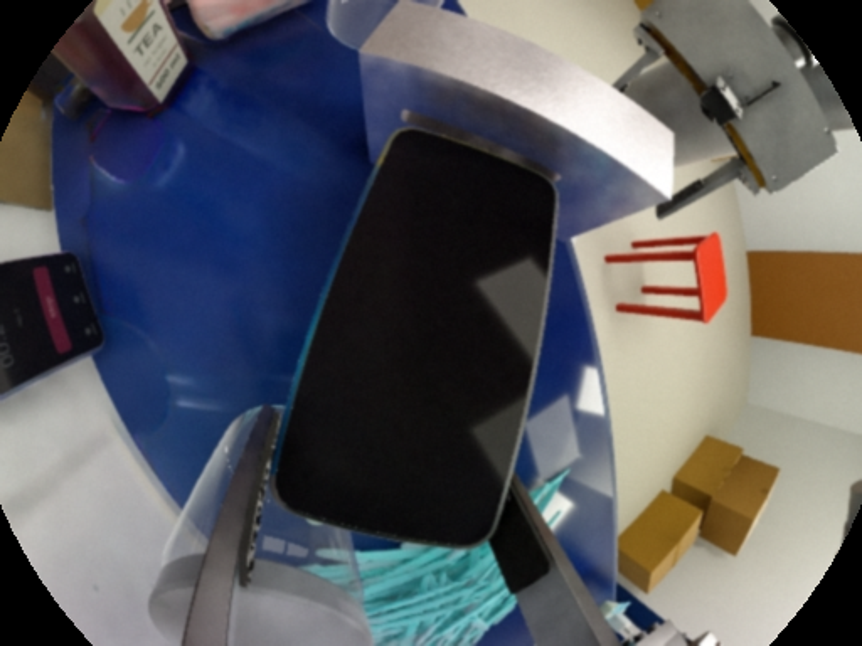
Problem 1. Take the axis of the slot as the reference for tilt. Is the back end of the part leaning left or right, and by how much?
Right, 4°
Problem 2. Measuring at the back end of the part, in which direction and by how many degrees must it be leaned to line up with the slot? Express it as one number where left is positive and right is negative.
+4°
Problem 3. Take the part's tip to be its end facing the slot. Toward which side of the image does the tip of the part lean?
Left
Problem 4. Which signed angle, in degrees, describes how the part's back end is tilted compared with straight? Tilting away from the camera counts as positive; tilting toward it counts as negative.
-14°
